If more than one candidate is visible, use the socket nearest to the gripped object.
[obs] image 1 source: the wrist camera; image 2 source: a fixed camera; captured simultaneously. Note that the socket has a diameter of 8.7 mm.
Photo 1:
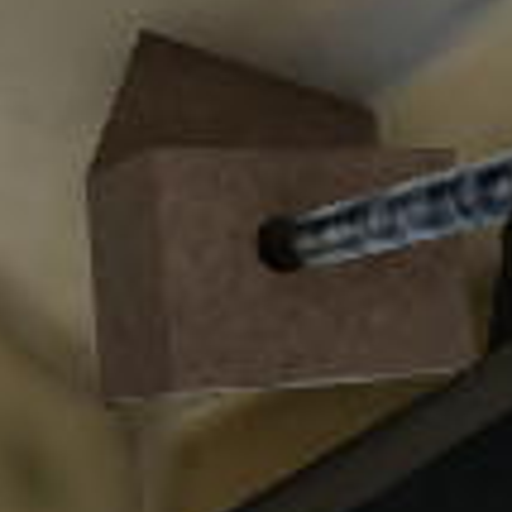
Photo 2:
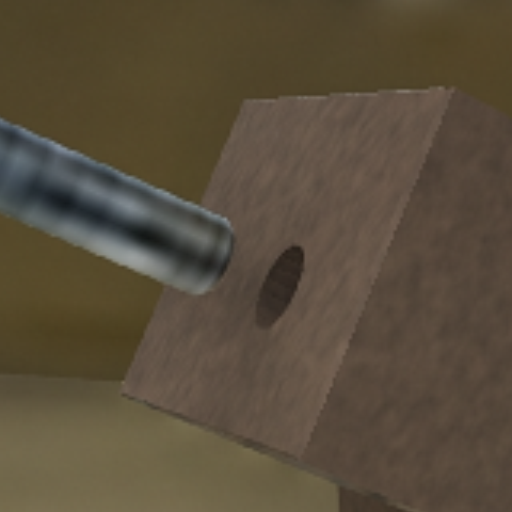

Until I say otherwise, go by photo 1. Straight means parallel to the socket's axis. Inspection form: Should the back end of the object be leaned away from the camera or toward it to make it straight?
The back end should be leaned 4° toward the camera.
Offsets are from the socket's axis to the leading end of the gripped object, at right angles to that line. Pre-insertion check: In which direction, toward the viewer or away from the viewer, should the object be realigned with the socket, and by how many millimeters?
Toward the viewer, 1.7 mm
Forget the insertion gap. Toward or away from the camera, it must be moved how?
Toward the camera
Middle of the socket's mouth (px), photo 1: [282, 244]
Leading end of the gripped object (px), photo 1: [311, 239]
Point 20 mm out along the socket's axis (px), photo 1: [349, 225]
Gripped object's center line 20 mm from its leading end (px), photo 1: [390, 217]
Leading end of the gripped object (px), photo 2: [220, 261]
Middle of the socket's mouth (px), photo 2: [279, 287]
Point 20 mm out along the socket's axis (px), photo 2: [90, 200]
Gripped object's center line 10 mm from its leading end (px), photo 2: [123, 219]
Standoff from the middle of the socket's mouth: 5.8 mm
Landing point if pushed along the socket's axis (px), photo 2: [272, 285]
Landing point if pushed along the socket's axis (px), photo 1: [292, 244]
